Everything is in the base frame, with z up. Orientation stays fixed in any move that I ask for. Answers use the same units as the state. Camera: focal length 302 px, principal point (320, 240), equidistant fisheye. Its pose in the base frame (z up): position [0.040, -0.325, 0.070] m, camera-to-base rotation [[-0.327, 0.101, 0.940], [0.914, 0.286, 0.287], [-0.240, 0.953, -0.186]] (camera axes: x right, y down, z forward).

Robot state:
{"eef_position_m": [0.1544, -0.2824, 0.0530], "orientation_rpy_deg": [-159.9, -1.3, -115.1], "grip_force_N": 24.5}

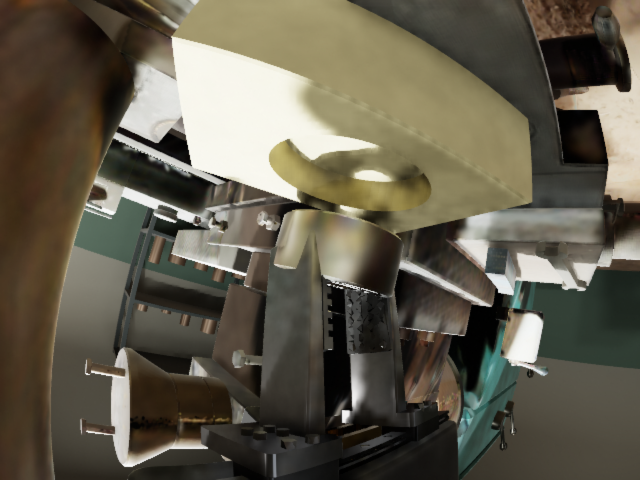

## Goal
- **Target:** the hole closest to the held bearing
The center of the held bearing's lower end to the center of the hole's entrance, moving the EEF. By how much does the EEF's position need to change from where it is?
[-0.0256, -0.0123, -0.0101]
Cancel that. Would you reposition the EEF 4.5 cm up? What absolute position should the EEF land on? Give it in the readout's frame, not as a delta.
[0.1544, -0.2824, 0.0980]
